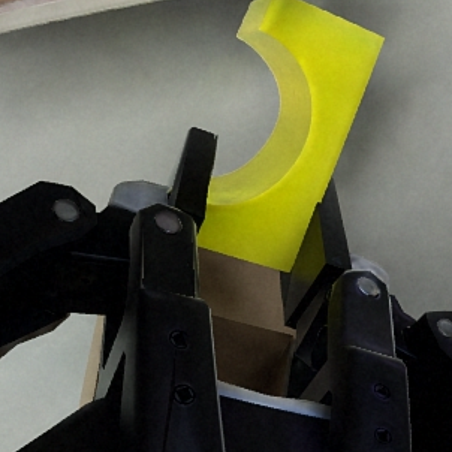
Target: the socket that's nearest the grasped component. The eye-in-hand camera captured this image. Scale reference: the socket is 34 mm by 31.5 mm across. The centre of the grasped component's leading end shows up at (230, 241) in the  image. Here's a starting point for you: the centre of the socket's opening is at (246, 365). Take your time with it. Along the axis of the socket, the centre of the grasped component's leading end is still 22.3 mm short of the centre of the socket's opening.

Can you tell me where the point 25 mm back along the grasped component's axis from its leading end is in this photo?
(265, 151)
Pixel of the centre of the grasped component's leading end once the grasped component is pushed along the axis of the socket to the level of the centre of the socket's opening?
(202, 304)
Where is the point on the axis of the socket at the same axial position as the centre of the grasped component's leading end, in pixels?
(279, 300)
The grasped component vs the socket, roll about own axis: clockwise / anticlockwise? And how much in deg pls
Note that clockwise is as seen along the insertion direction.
Anticlockwise, 0.4°
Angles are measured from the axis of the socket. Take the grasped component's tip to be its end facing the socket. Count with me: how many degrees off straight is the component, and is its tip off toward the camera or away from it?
17.1 degrees, toward the camera.
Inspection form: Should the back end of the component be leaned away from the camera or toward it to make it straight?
The back end should be leaned 17.1° toward the camera.
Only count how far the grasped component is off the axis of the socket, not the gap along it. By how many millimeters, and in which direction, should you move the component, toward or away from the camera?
16 mm toward the camera
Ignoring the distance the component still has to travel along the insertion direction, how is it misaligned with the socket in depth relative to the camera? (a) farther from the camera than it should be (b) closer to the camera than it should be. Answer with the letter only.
a
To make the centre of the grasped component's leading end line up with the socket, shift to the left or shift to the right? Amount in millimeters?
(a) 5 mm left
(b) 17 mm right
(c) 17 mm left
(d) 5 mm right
b
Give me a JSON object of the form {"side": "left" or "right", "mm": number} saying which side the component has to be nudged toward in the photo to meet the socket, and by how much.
{"side": "right", "mm": 17}
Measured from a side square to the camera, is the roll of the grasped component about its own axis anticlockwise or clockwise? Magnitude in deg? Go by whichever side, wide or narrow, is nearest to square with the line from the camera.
Anticlockwise, 14.0°
